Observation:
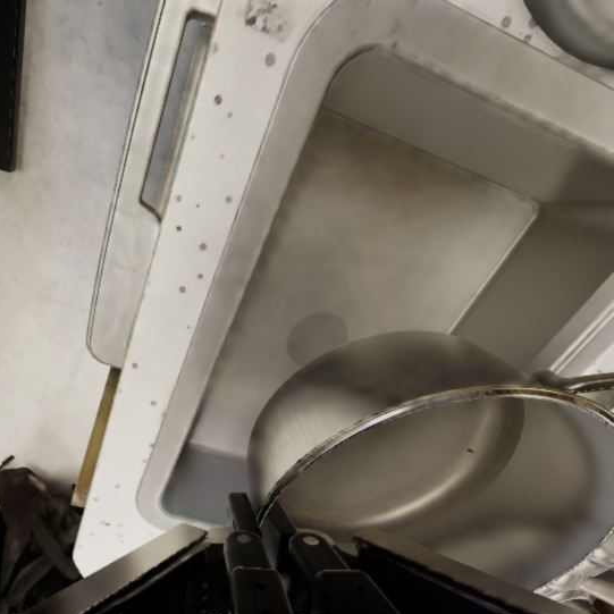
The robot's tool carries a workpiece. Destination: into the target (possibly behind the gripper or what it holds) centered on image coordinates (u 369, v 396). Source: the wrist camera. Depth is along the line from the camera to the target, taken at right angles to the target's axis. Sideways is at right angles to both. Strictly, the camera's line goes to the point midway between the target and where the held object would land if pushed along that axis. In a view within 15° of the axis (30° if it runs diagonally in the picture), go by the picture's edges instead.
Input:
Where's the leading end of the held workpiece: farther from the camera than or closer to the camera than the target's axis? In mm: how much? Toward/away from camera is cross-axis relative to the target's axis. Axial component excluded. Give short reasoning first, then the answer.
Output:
Leading end at (366, 439), target at (369, 396)
Gap along the axis ≈ 17.7 mm
Pushed straight in, it lands at (353, 418)
Its miss has a component of 10.9 px farther from the camera
Scale that way ≈ 1.54 px/mm
Offset = 10.9 / 1.54 = 7.1 mm
Answer: Farther, 7.1 mm

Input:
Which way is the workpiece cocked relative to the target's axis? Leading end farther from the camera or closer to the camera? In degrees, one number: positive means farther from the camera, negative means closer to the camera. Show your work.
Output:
If it were straight, the workpiece would be seen about 43° from end-on
It's seen about 44° from end-on
Its rear end leans 44 - 43 = 1° farther from the camera, so its leading end points closer to the camera
Answer: -1

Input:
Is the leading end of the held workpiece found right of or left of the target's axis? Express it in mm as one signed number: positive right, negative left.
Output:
-12.1
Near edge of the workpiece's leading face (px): (312, 364)
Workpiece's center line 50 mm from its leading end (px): (412, 517)
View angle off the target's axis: 39°
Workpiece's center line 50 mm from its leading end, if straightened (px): (415, 516)
